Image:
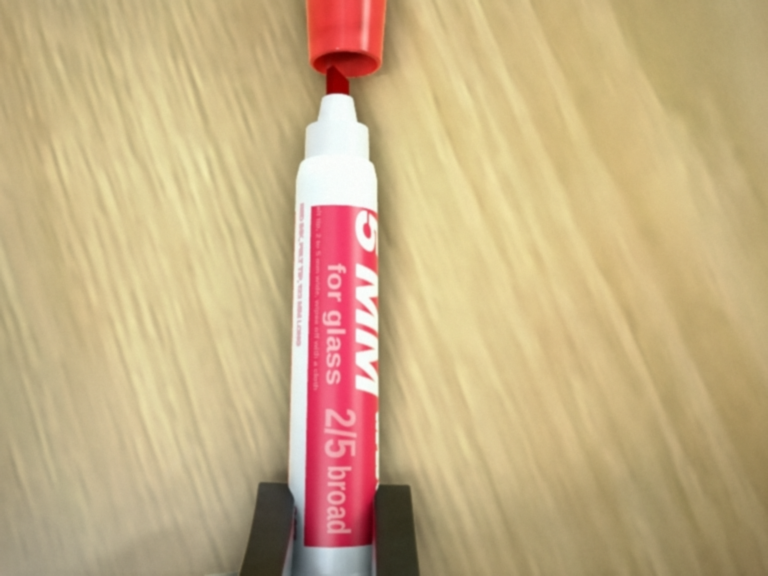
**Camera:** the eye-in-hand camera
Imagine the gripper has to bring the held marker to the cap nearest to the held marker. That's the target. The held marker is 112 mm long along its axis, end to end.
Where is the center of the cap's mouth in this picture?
[345, 64]
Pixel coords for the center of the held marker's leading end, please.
[334, 68]
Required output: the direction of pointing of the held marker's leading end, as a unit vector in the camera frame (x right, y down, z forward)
[0.00, -0.99, 0.15]
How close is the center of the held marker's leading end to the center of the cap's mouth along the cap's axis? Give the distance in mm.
1.1 mm
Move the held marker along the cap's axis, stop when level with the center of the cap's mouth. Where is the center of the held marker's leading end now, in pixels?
[334, 63]
